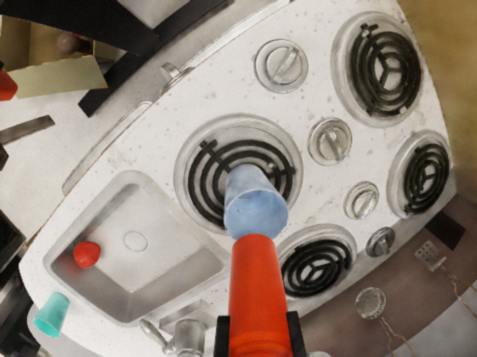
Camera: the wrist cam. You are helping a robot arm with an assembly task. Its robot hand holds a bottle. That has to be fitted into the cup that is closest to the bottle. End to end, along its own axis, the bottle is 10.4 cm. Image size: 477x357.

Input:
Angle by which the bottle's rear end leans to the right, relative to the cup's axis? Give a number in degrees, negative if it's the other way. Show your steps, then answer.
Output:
Leading end at (253, 250)
50 mm back along its center line: (257, 302)
If it were straight, that would be at (267, 301)
The difference has a component of 10.2 px to the left
At about 1.71 px/mm, that's 10.2 / 1.71 = 6.0 mm
Its rear end leans asin(6.0 / 50) = 7° that way, so its leading end points to the right
Answer: -7
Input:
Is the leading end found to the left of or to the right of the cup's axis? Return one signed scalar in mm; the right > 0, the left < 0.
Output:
-9.0
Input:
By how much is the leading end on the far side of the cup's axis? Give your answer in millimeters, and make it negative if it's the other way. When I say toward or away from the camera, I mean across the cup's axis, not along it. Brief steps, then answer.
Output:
Leading end at (253, 250), cup at (257, 218)
Gap along the axis ≈ 7.7 mm
Pushed straight in, it lands at (252, 244)
Its miss has a component of 23.0 px further from the camera
Scale that way ≈ 1.07 px/mm
Offset = 23.0 / 1.07 = 21.5 mm
Answer: 21.5
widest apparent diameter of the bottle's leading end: 44 px
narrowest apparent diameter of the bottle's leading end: 34 px
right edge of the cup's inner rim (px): (287, 209)
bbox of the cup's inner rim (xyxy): [225, 190, 287, 243]
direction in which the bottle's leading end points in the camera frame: [0.01, -0.38, 0.93]
